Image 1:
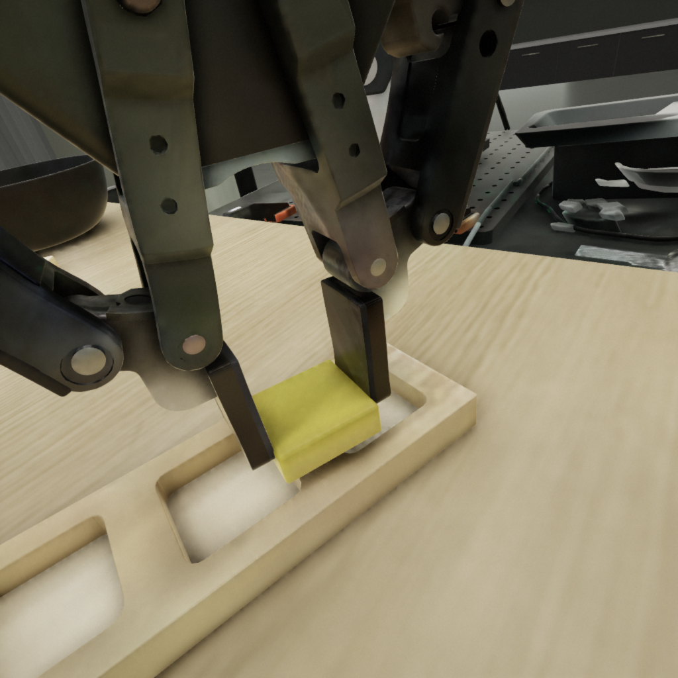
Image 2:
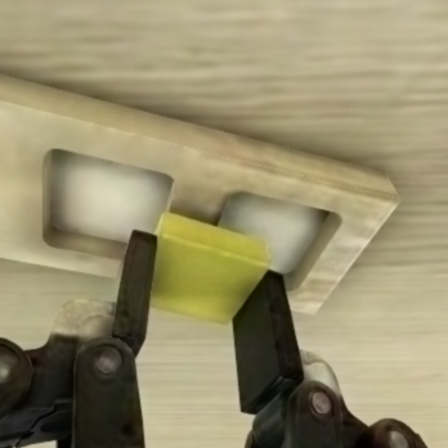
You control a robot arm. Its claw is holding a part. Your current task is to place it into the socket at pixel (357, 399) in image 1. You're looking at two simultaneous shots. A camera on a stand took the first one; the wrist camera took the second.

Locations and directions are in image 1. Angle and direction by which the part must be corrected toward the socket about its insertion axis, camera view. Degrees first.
6° counterclockwise
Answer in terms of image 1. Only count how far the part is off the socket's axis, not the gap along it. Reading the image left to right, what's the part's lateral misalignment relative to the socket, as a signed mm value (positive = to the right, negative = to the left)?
-16 mm
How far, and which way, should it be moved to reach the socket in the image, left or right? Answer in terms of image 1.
16 mm right
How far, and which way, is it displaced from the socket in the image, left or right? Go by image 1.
16 mm left
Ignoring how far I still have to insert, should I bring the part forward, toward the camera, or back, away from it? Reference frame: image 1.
I should bring it back.
